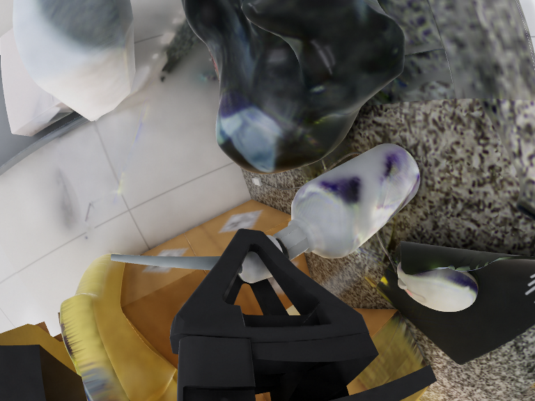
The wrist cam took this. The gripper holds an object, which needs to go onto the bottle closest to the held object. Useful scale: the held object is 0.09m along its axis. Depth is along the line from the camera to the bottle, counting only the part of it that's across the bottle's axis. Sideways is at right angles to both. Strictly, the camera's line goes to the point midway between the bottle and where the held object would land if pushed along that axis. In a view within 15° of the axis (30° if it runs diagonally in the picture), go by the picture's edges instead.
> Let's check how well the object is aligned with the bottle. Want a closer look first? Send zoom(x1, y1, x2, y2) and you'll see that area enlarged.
zoom(150, 180, 310, 340)
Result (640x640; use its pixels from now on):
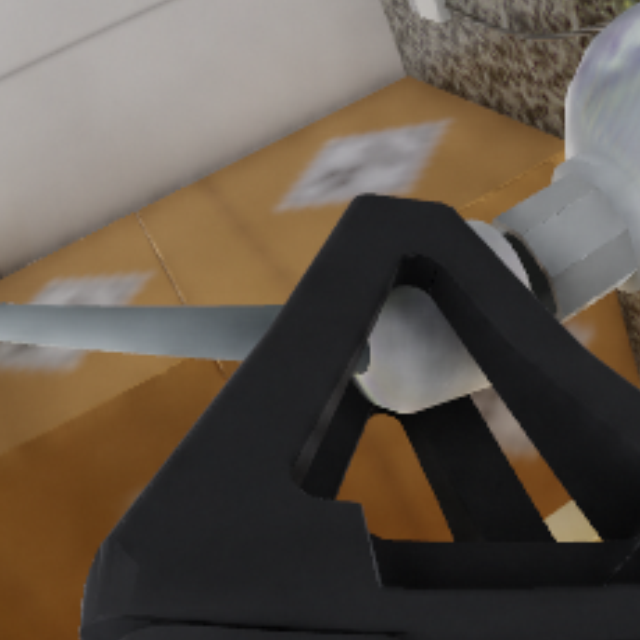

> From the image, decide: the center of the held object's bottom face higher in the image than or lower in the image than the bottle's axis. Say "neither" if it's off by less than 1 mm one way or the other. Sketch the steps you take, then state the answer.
Leading end at [485, 300], bottle at [523, 275]
Gap along the axis ≈ 7.4 mm
Pushed straight on, it lands at [524, 276]
Its miss has a component of 1.1 px toward the bottom of the picture
Scale that way ≈ 6.46 px/mm
Offset = 1.1 / 6.46 = 0.2 mm
So: neither

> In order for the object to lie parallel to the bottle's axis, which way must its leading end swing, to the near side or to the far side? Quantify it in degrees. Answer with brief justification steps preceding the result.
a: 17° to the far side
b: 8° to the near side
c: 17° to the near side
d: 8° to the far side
If it were straight, the object would be seen about 74° from end-on
It's seen about 57° from end-on
Its rear end leans 74 - 57 = 17° to the near side, so its leading end points to the far side
So: c

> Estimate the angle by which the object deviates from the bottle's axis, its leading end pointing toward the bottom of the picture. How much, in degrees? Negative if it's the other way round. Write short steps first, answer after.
Leading end at [485, 300]
50 mm back along its center line: [167, 384]
If it were straight, that would be at [193, 467]
The difference has a component of 80.2 px toward the top of the picture
At about 7.45 px/mm, that's 80.2 / 7.45 = 10.8 mm
Its rear end leans asin(10.8 / 50) = 12° that way, so its leading end points toward the bottom of the picture
So: +12
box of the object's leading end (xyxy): [439, 219, 537, 379]
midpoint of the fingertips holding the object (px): [392, 270]
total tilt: 21°
